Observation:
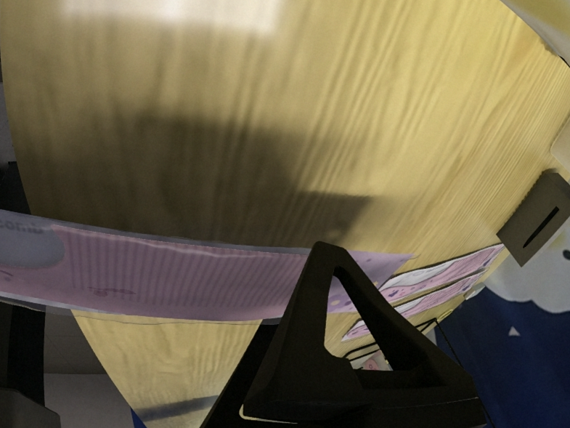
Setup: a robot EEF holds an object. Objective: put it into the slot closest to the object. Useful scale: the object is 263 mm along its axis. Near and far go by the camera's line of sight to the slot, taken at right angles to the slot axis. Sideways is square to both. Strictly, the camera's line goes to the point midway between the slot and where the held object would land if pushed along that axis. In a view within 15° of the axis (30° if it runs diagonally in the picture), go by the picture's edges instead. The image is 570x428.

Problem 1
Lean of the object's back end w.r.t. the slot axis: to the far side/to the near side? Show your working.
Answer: If it were straight, the object would be seen about 50° from end-on
It's seen about 44° from end-on
Its back end leans 50 - 44 = 6° to the near side, so its leading end points to the far side
So: near side
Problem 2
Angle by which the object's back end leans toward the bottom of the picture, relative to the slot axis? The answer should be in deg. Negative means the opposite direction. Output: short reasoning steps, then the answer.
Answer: Leading end at (385,285)
50 mm back along its center line: (314,291)
If it were straight, that would be at (310,304)
The difference has a component of 11.8 px toward the top of the picture
At about 1.98 px/mm, that's 11.8 / 1.98 = 6.0 mm
Its back end leans asin(6.0 / 50) = 7° that way, so its leading end points toward the bottom of the picture
So: -7
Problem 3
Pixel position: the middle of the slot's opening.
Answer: (539,228)
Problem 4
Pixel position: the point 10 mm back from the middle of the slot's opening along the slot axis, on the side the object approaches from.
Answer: (537,229)
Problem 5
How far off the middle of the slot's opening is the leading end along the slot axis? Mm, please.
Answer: Unclear at this size: about 241 to 282 mm. A closer look would settle it.
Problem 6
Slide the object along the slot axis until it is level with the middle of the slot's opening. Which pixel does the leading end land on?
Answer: (540,228)
